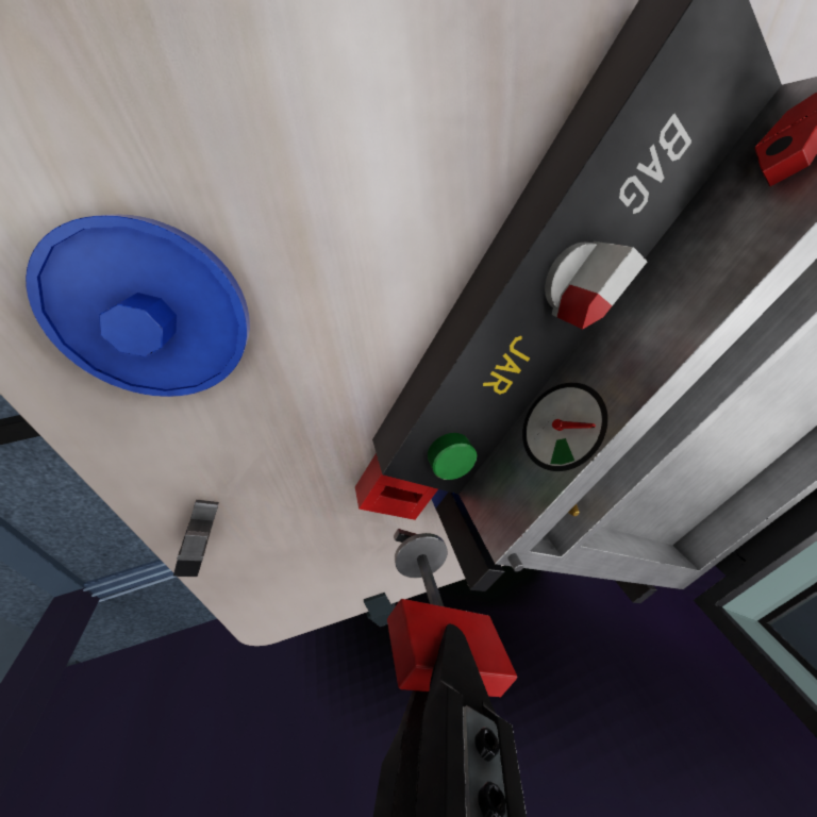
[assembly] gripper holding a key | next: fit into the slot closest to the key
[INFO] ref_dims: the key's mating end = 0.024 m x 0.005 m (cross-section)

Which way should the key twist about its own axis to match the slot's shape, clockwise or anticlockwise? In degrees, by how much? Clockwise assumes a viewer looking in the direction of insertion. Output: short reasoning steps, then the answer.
Across its leading end, its midline runs from (395, 530) to (433, 540)
Matched to the slot, that would run from (394, 530) to (433, 540)
So it's rolled about 1° clockwise
Answer: 1° anticlockwise

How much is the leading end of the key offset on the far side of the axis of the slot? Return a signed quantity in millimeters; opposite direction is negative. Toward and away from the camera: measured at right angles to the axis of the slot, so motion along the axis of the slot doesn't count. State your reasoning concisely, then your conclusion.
Leading end at (414, 535), slot at (402, 495)
Gap along the axis ≈ 33.6 mm
Pushed straight in, it lands at (399, 489)
Its miss has a component of 6.9 px nearer to the camera
Scale that way ≈ 1.12 px/mm
Offset = 6.9 / 1.12 = 6.2 mm
Answer: -6.2

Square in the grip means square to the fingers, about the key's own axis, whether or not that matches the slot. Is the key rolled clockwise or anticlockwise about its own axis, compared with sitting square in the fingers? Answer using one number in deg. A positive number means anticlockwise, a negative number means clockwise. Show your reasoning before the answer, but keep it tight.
Across its leading end, its midline runs from (395, 530) to (433, 540)
Square in the fingers, that would run from (395, 529) to (432, 541)
So it's rolled about 1° anticlockwise
Answer: 1

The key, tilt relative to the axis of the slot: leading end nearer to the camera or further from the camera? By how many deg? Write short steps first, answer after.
If it were straight, the key would be seen about 56° from end-on
It's seen about 46° from end-on
Its rear end leans 56 - 46 = 10° nearer to the camera, so its leading end points further from the camera
Answer: 10° further

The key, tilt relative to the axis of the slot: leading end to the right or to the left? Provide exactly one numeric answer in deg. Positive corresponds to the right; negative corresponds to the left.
0
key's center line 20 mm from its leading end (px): (424, 566)
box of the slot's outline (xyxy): [380, 486, 423, 503]
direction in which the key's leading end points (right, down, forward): [-0.22, -0.38, 0.90]
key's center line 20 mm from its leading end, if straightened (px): (426, 571)
